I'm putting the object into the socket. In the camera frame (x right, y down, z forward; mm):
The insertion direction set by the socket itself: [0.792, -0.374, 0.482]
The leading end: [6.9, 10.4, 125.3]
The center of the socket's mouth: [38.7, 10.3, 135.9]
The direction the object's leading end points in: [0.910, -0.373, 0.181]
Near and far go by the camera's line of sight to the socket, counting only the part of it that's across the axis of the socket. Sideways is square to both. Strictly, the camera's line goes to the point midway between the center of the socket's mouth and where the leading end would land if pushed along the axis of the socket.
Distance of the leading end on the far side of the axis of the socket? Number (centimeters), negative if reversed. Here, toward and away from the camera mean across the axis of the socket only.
0.2

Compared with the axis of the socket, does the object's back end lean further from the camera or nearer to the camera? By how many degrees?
Further, 18 degrees

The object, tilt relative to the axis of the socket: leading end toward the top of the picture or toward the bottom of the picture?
Down

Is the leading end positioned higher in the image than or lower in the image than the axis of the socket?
Higher
